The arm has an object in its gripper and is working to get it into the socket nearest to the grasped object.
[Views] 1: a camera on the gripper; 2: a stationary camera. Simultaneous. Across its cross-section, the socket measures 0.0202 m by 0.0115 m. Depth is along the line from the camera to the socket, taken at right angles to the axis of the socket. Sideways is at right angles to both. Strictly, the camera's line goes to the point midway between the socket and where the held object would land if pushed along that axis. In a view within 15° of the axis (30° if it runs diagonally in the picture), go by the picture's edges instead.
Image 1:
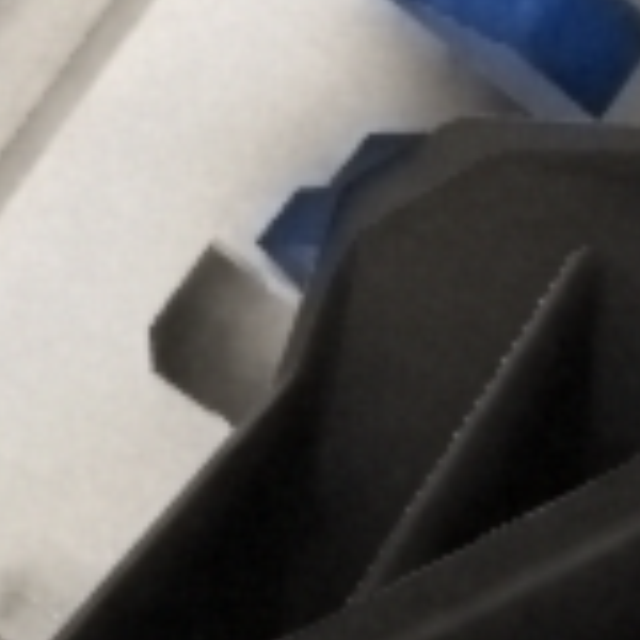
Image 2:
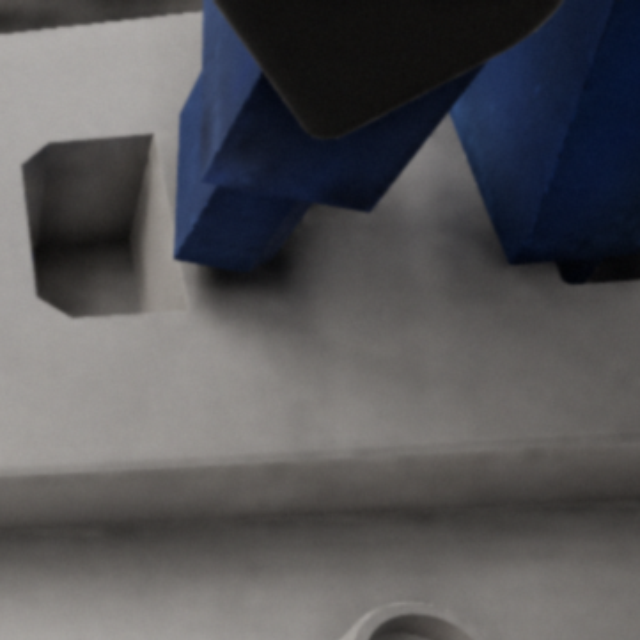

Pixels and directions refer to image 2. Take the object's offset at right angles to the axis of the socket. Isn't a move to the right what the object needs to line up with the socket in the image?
No
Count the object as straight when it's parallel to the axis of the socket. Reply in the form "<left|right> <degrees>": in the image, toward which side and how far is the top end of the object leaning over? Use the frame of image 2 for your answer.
right 11
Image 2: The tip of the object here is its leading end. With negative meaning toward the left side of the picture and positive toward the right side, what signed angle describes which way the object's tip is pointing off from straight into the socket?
-11°
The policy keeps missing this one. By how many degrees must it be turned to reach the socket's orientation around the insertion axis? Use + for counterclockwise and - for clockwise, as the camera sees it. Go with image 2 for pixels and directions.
10°
